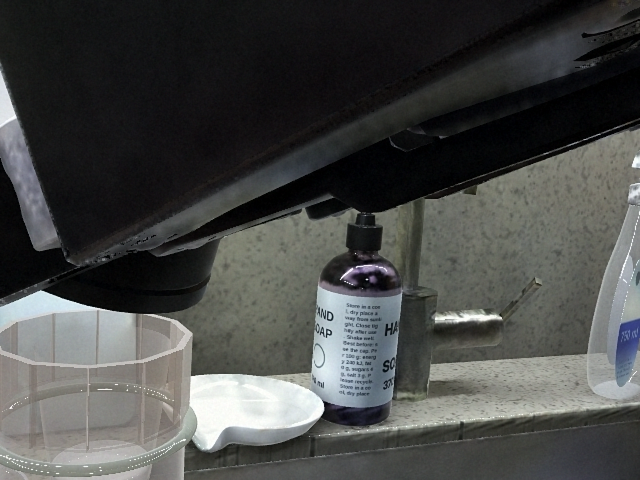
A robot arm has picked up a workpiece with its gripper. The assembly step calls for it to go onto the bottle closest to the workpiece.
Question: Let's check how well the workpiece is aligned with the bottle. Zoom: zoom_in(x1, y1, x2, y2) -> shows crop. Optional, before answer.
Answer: zoom_in(0, 160, 320, 480)
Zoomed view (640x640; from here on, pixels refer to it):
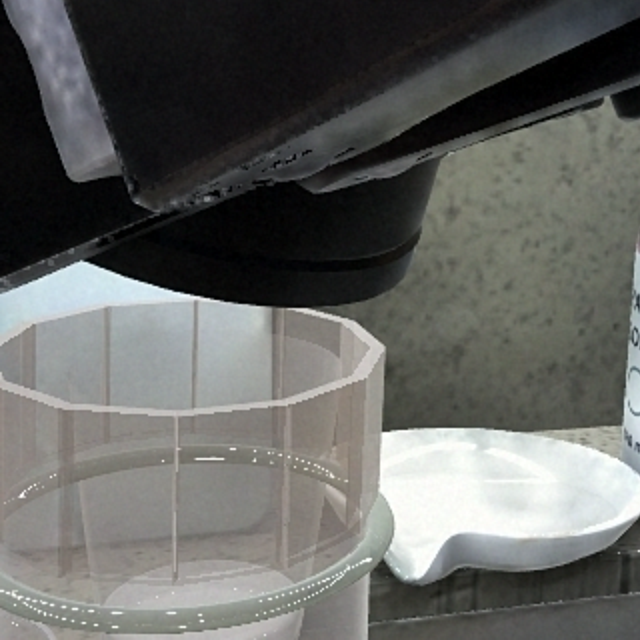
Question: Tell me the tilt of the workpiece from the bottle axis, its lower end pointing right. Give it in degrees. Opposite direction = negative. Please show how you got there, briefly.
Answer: Lower end at x=193, y=196
10 mm back along its center line: x=225, y=96
If it were straight, that would be at x=195, y=87
The difference has a component of 29.7 px right
At about 11.73 px/mm, that's 29.7 / 11.73 = 2.5 mm
Its tail end leans asin(2.5 / 10) = 14° that way, so its lower end points left
Answer: -14
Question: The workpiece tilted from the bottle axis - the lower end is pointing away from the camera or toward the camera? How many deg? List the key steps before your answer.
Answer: If it were straight, the workpiece would be seen about 79° from end-on
It's seen about 68° from end-on
Its tail end leans 79 - 68 = 11° toward the camera, so its lower end points away from the camera
Answer: 11° away
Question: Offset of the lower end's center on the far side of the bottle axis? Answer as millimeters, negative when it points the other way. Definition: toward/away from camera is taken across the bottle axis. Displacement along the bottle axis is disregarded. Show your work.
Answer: Lower end at x=193, y=196, bottle at x=188, y=348
Gap along the axis ≈ 14.1 mm
Pushed straight on, it lands at x=190, y=346
Its miss has a component of 1.9 px away from the camera
Scale that way ≈ 3.27 px/mm
Offset = 1.9 / 3.27 = 0.6 mm
Answer: 0.6
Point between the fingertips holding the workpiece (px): x=100, y=147
